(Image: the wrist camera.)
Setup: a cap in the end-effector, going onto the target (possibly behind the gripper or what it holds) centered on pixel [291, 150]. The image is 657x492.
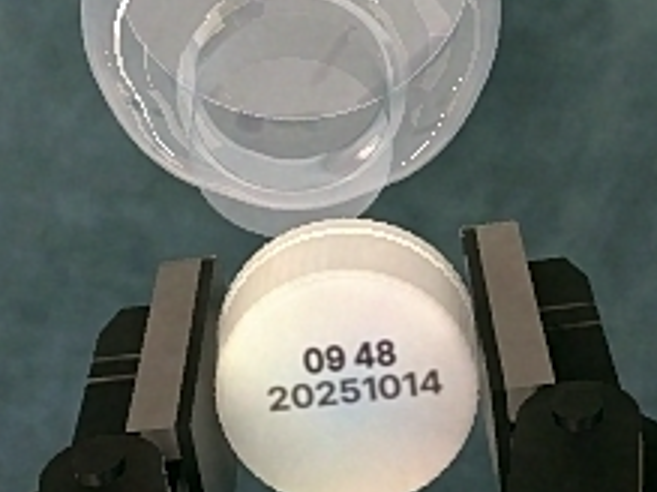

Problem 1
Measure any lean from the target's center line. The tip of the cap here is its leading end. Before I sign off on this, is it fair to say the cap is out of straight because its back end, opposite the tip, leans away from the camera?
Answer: No

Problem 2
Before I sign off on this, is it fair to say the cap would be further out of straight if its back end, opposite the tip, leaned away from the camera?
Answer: No
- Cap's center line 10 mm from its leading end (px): [347, 376]
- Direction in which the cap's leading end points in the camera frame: [-0.03, -0.31, 0.95]
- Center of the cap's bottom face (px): [348, 339]
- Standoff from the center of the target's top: 17.7 mm

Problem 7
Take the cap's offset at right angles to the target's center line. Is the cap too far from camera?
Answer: Yes

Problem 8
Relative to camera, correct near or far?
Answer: Near
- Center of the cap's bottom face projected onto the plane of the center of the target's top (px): [344, 261]

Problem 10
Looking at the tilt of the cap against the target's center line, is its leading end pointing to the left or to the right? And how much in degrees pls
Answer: 2° right

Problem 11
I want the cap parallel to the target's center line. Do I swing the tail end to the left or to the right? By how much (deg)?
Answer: 2° right
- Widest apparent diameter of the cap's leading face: 260 px
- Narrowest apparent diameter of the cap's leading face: 237 px
